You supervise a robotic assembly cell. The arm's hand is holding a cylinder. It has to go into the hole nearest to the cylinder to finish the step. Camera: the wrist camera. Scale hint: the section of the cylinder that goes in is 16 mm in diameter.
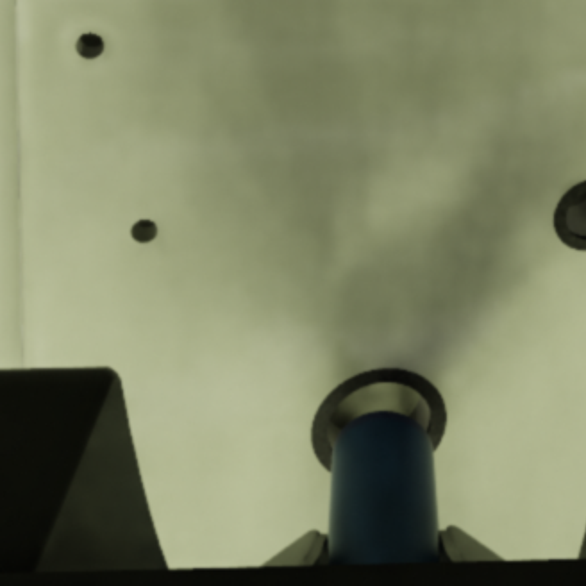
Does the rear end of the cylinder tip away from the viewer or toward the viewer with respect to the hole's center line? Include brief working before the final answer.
Leading end at (382, 452)
20 mm back along its center line: (383, 557)
If it were straight, that would be at (406, 561)
The difference has a component of 9.1 px toward the viewer
At about 5.61 px/mm, that's 9.1 / 5.61 = 1.6 mm
Its rear end leans asin(1.6 / 20) = 5° that way, so its leading end points away from the viewer
Answer: Toward

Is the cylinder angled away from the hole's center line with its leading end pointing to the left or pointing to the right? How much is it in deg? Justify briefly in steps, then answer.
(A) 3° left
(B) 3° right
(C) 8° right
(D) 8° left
Leading end at (382, 452)
20 mm back along its center line: (383, 557)
If it were straight, that would be at (406, 561)
The difference has a component of 21.3 px to the left
At about 7.25 px/mm, that's 21.3 / 7.25 = 2.9 mm
Its rear end leans asin(2.9 / 20) = 8° that way, so its leading end points to the right
Answer: C
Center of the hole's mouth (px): (379, 427)
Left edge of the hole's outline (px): (327, 441)
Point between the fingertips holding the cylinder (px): (377, 557)
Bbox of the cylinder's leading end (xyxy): [332, 408, 433, 496]
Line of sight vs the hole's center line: 43°
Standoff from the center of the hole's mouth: 5.0 mm
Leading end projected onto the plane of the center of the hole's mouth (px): (378, 429)
